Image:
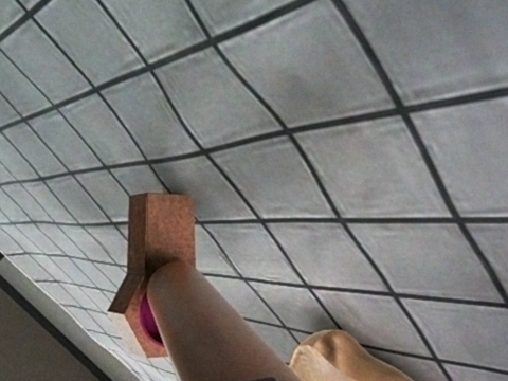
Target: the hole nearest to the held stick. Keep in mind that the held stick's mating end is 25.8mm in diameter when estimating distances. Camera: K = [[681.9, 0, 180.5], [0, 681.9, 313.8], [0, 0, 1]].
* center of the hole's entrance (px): (171,312)
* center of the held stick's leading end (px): (177,291)
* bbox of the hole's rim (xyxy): [142, 280, 198, 344]
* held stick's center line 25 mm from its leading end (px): (184,303)
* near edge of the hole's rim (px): (142,309)
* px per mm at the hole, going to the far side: 2.0
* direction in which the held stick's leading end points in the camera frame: [-0.12, -0.21, 0.97]
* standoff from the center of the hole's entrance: 7 mm
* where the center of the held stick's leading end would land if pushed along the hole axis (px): (169,291)

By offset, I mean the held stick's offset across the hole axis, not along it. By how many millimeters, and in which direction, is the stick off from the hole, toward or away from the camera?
2 mm toward the camera

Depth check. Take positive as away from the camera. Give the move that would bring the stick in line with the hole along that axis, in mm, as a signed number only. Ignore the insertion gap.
+2

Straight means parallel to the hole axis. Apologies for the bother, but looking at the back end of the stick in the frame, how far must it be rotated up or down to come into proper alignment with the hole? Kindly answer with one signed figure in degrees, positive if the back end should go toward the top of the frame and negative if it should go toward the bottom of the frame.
+11°

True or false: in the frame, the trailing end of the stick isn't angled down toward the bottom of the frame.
False

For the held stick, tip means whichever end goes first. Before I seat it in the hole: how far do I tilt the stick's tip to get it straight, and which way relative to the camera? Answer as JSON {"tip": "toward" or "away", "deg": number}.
{"tip": "toward", "deg": 20}

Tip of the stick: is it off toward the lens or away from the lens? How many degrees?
Away from the lens, 20°

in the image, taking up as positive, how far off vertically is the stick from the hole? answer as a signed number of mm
+9 mm

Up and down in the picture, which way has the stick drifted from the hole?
Up
